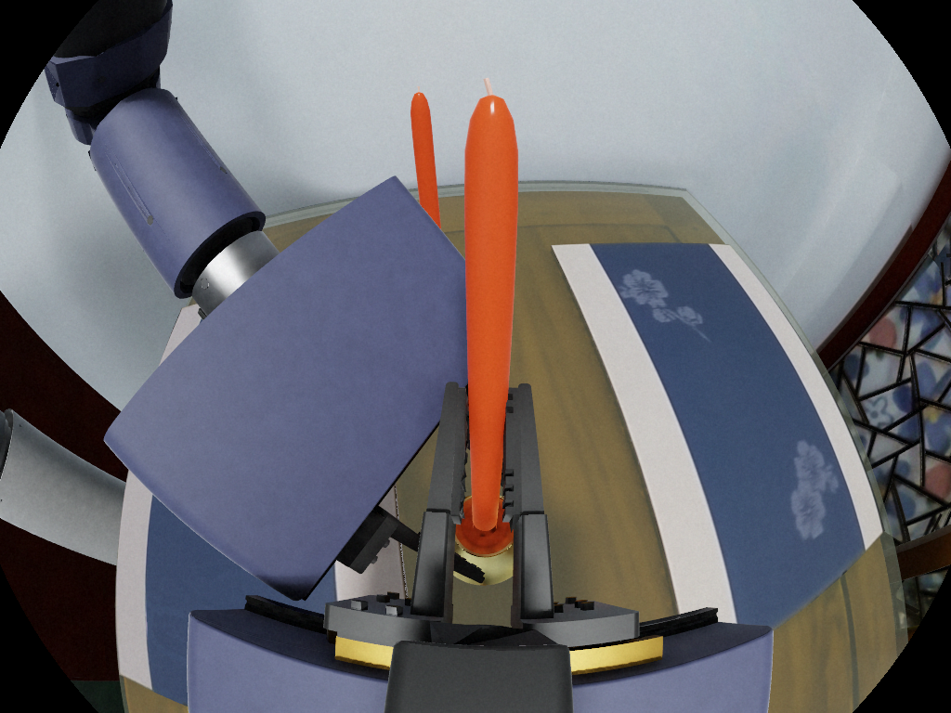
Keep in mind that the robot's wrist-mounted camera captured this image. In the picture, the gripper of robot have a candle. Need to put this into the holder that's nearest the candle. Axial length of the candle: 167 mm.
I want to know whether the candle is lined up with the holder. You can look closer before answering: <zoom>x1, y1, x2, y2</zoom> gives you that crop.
<zoom>450, 470, 560, 580</zoom>
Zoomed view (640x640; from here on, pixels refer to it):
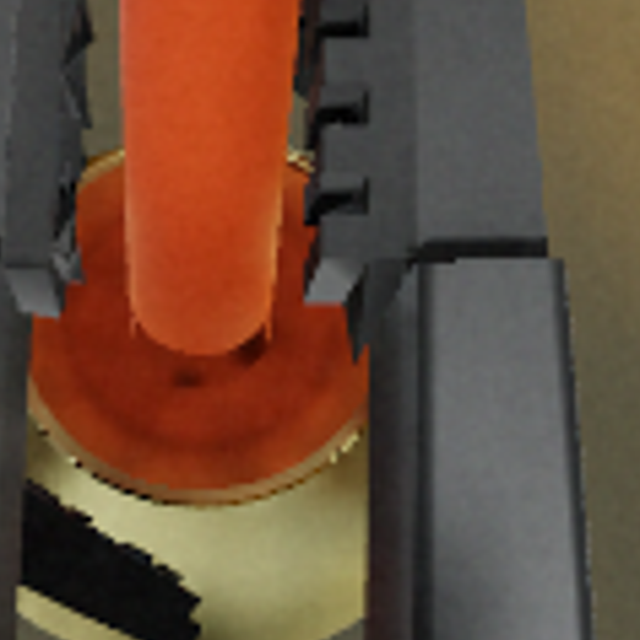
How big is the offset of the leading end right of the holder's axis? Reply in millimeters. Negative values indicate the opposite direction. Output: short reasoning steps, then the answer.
Leading end at [200, 295], holder at [202, 315]
Gap along the axis ≈ 13.5 mm
Pushed straight in, it lands at [198, 320]
Its miss has a component of 3.5 px left
Scale that way ≈ 11.45 px/mm
Offset = 3.5 / 11.45 = 0.3 mm
Answer: -0.3
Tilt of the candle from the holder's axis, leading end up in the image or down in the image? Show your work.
Leading end at [200, 295]
30 mm back along its center line: [205, 130]
If it were straight, that would be at [206, 226]
The difference has a component of 98.3 px up in the image
At about 13.69 px/mm, that's 98.3 / 13.69 = 7.2 mm
Its tail end leans asin(7.2 / 30) = 14° that way, so its leading end points down in the image
Answer: down
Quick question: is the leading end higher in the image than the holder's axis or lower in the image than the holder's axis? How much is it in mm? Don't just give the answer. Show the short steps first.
Leading end at [200, 295], holder at [202, 315]
Gap along the axis ≈ 13.5 mm
Pushed straight in, it lands at [198, 320]
Its miss has a component of 4.8 px down in the image
Scale that way ≈ 10.81 px/mm
Offset = 4.8 / 10.81 = 0.4 mm
Answer: lower, 0.4 mm
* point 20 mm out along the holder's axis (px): [205, 277]
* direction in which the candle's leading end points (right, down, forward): [0.01, 0.76, 0.65]
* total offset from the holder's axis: 0.5 mm
